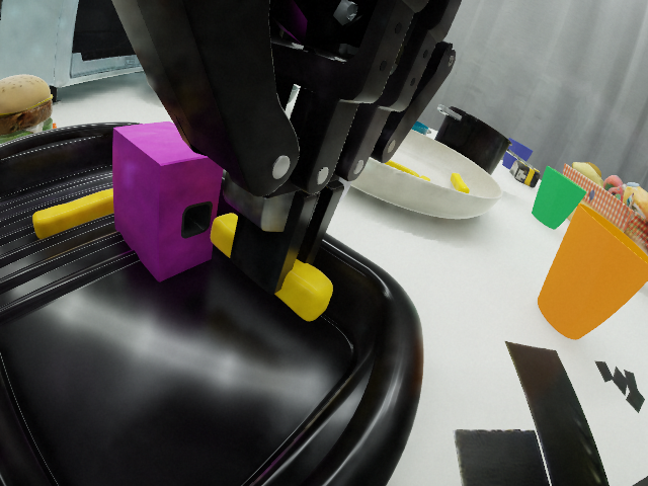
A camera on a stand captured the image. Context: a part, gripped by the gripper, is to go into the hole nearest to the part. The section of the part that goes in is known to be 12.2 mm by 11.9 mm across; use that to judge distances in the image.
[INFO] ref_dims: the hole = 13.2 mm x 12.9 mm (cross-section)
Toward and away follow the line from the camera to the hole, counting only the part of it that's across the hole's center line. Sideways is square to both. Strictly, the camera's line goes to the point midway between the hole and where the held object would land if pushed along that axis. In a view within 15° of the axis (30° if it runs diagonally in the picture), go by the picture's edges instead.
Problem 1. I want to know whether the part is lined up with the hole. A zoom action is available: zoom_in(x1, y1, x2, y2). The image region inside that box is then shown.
zoom_in(140, 160, 250, 270)
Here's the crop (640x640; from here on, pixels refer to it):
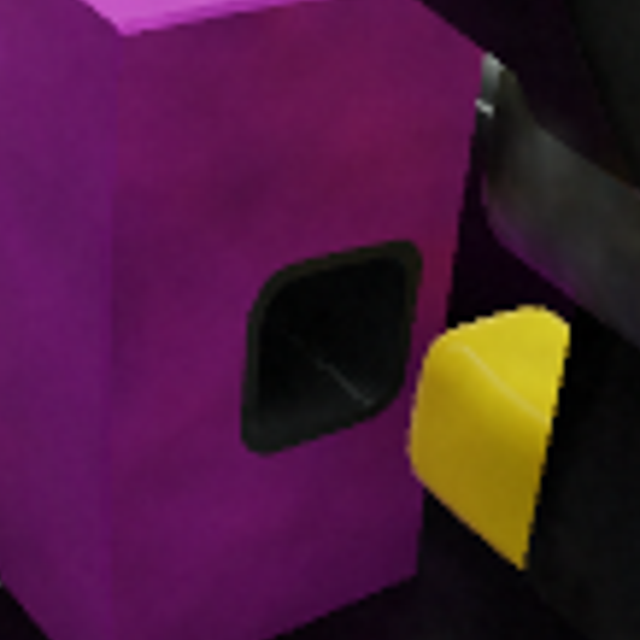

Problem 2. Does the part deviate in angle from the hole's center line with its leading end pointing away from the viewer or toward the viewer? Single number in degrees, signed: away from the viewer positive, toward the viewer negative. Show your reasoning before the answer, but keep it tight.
Leading end at [458, 372]
10 mm back along its center line: [553, 446]
If it were straight, that would be at [552, 446]
The difference has a component of 0.7 px away from the viewer
At about 8.61 px/mm, that's 0.7 / 8.61 = 0.1 mm
Its back end leans asin(0.1 / 10) = 1° that way, so its leading end points toward the viewer
=> -1

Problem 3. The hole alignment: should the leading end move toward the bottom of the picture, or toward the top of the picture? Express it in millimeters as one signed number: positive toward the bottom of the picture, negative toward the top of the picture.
4.1
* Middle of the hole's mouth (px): [331, 346]
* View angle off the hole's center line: 48°

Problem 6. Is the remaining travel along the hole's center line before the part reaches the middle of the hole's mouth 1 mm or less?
No
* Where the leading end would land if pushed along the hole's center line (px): [374, 306]
